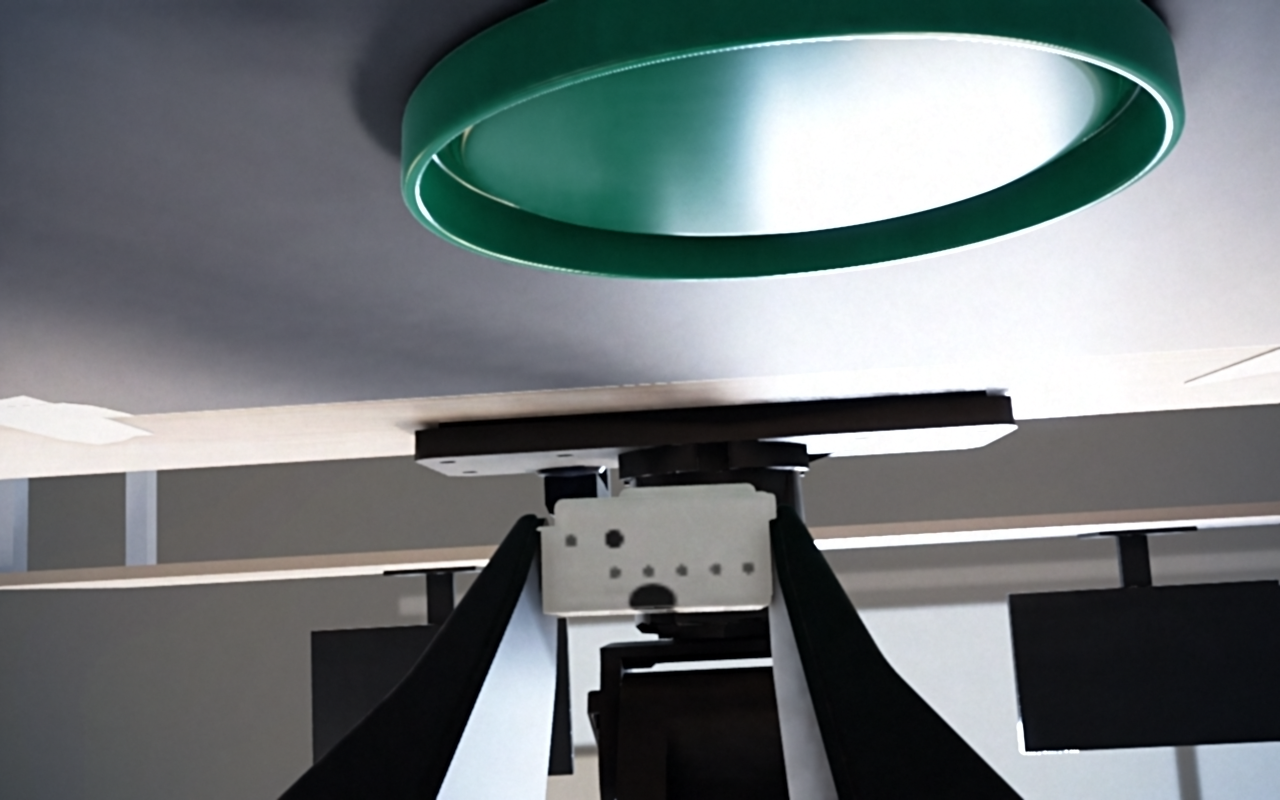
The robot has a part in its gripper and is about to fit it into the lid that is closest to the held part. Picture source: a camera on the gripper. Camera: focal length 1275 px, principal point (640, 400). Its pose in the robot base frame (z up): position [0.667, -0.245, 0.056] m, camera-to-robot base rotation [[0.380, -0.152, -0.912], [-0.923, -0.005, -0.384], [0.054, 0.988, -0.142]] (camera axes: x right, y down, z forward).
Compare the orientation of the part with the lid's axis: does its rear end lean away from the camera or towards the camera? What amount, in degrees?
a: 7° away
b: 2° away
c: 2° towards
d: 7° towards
c
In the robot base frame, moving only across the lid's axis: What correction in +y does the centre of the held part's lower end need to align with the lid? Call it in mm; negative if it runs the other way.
-17
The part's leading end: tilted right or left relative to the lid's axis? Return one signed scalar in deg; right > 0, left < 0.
1
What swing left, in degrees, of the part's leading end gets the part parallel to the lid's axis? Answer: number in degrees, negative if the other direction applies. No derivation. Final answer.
1
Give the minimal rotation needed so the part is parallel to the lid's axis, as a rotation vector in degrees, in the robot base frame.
[2, -2, 0]
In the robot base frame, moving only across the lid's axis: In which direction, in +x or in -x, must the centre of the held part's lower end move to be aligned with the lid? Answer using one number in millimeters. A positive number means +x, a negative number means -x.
0
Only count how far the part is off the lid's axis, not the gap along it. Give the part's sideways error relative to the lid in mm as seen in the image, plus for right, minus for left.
-16 mm
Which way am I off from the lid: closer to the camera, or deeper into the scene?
Closer to the camera.
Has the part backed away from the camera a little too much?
No
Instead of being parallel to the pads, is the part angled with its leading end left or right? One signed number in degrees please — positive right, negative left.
0
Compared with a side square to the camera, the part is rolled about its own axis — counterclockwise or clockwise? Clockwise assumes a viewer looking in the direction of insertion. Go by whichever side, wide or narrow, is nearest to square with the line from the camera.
counterclockwise
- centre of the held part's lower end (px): (667, 495)
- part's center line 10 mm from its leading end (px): (670, 584)
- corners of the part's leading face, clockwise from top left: (554, 489), (774, 480), (765, 501), (576, 508)
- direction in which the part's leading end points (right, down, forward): [-0.03, -0.98, 0.18]
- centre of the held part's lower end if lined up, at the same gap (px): (803, 492)
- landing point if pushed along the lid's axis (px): (649, 182)
